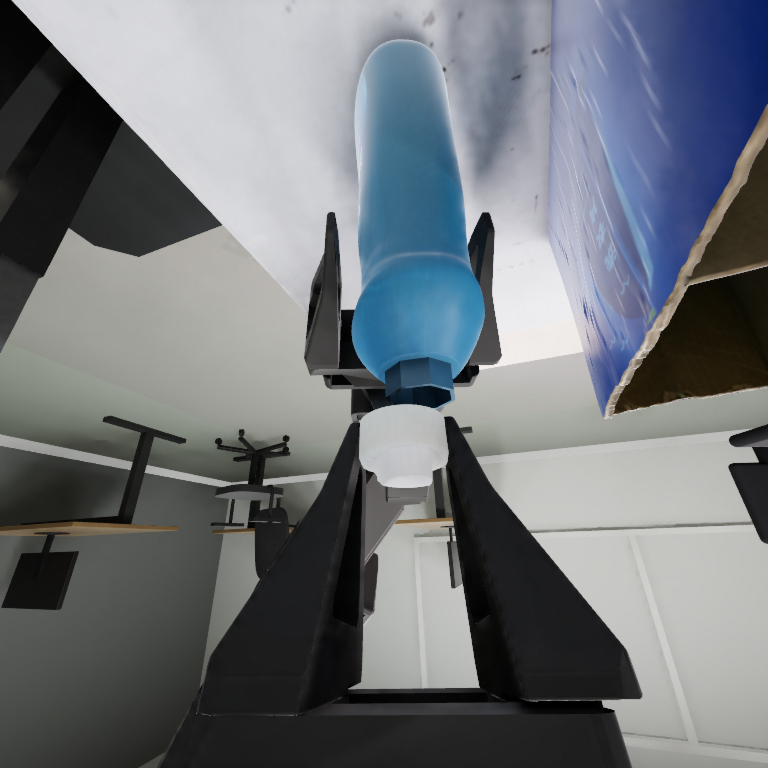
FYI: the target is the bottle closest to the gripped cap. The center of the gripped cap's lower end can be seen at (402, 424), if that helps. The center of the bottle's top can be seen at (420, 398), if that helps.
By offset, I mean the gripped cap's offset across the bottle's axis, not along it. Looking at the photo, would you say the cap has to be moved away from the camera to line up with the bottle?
No
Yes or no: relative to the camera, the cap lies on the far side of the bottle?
Yes
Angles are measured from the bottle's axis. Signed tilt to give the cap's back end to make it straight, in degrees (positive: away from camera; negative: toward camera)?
+6°
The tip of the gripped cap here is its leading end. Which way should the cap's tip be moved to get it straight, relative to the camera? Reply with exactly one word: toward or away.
toward
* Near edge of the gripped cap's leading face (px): (399, 404)
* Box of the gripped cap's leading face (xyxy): [359, 404, 445, 440]
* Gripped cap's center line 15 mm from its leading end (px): (404, 464)
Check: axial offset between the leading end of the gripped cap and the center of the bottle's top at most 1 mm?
No
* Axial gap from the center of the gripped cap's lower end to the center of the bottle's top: 0.88 cm
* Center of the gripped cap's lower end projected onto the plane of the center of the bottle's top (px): (401, 402)
